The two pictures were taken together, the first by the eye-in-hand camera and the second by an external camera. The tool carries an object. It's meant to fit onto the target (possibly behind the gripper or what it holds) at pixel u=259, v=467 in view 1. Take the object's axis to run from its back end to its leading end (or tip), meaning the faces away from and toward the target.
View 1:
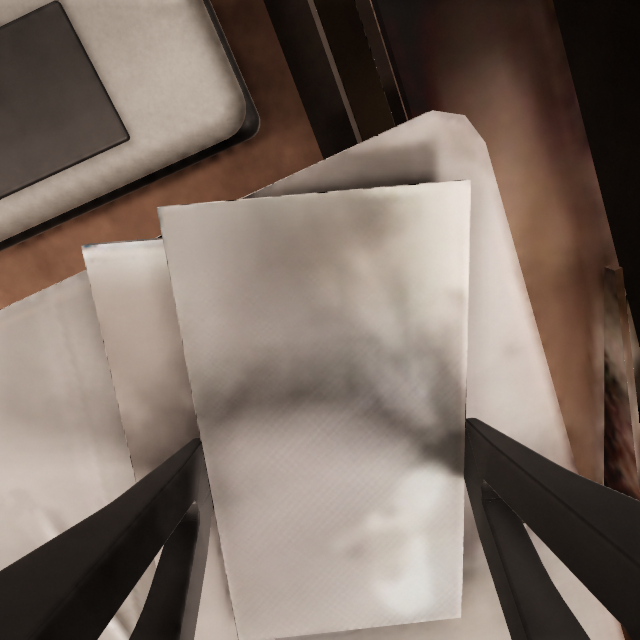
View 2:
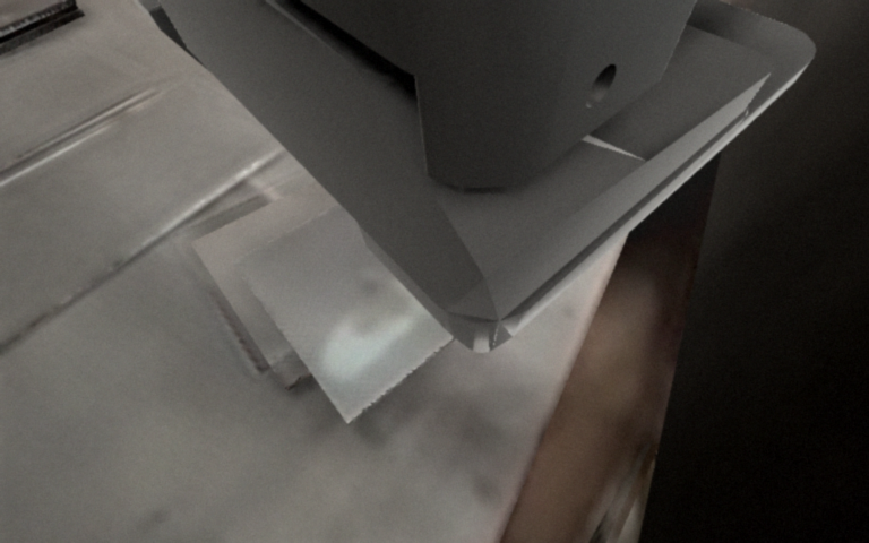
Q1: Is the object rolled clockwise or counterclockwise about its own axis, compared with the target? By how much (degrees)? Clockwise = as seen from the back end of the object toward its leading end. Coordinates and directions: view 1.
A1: Counterclockwise, 0.6°
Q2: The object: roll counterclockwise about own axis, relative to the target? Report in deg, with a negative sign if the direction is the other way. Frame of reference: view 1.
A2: 0.6
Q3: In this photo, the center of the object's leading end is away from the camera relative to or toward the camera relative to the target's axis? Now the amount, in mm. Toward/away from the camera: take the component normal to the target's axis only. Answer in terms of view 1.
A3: Toward, 8.0 mm
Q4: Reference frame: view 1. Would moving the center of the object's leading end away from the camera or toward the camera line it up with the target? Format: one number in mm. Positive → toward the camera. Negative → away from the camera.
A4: -8.0
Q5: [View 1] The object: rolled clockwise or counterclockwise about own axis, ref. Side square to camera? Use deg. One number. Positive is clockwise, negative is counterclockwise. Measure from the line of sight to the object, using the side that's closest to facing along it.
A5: 3.4
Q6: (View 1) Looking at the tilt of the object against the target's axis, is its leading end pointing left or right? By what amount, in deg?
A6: Right, 1.0°
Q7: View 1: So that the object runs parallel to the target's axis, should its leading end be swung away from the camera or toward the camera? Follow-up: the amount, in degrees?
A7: Away, 0.3°
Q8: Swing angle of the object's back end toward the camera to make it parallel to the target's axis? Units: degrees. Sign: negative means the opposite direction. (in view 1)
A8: 0.3
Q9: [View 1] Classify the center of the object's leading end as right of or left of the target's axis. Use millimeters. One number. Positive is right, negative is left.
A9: 18.3
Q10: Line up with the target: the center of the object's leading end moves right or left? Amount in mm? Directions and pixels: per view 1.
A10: Left, 18.3 mm
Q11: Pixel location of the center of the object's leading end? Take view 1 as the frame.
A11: (335, 441)
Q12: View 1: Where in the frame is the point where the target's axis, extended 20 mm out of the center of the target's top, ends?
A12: (255, 526)
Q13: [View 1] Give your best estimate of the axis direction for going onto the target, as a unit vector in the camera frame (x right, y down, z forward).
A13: [-0.07, -0.32, 0.95]
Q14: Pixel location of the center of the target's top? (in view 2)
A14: (389, 217)
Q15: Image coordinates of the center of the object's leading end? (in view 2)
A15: (441, 235)
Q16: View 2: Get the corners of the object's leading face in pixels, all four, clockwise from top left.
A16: (234, 266), (495, 123), (616, 209), (348, 426)
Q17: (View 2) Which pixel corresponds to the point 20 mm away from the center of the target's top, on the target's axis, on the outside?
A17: (388, 174)
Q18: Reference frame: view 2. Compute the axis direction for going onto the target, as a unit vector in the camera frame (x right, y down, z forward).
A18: [-0.07, 0.53, 0.84]
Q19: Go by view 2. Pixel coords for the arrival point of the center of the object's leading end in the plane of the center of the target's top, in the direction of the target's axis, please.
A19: (440, 241)
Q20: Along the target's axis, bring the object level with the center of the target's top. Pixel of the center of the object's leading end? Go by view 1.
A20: (333, 434)
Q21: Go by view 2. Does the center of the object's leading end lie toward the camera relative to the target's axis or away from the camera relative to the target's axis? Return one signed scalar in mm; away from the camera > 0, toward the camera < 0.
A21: -9.5
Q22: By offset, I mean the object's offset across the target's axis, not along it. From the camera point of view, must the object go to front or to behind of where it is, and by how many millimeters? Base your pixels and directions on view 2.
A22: To behind, 9.5 mm
